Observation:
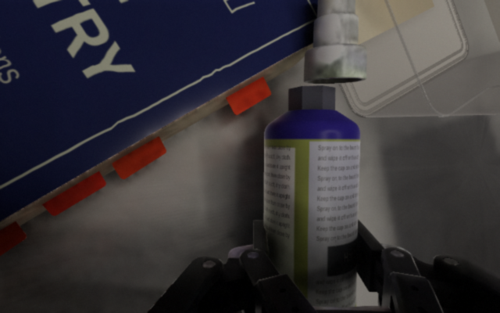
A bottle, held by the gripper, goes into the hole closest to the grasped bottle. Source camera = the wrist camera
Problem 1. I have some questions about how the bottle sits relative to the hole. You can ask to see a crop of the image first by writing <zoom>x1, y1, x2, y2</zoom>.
<zoom>220, 50, 410, 240</zoom>
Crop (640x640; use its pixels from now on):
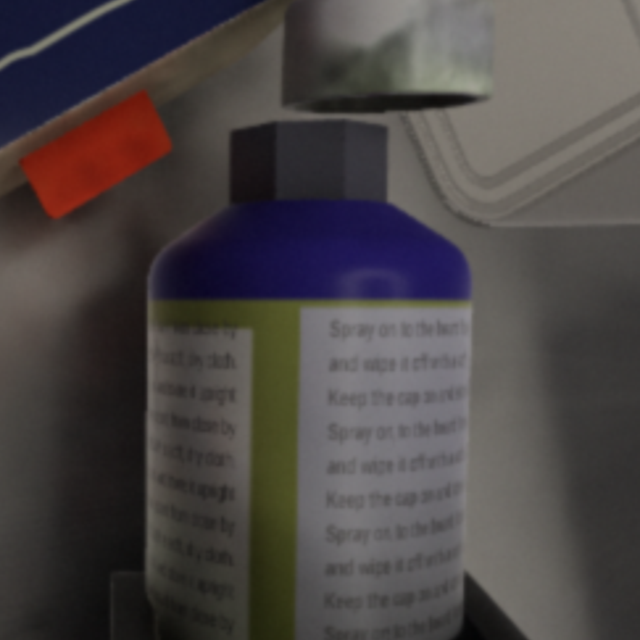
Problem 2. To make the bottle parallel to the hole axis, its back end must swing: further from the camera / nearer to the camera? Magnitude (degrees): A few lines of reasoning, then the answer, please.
Leading end at (306, 134)
50 mm back along its center line: (302, 444)
If it were straight, that would be at (302, 438)
The difference has a component of 8.2 px nearer to the camera
At about 1.54 px/mm, that's 8.2 / 1.54 = 5.3 mm
Its back end leans asin(5.3 / 50) = 6° that way, so its leading end points further from the camera
=> further, 6 degrees
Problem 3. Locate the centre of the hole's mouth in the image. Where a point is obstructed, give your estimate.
(383, 103)
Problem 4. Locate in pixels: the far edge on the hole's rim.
(380, 111)
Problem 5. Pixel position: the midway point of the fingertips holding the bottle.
(283, 615)
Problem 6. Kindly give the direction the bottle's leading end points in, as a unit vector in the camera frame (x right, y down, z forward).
[0.00, -1.00, -0.06]
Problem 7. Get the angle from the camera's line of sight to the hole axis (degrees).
85 degrees
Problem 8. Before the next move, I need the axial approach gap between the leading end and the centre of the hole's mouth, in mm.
4.0 mm
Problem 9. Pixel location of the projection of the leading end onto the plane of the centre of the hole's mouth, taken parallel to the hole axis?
(307, 108)
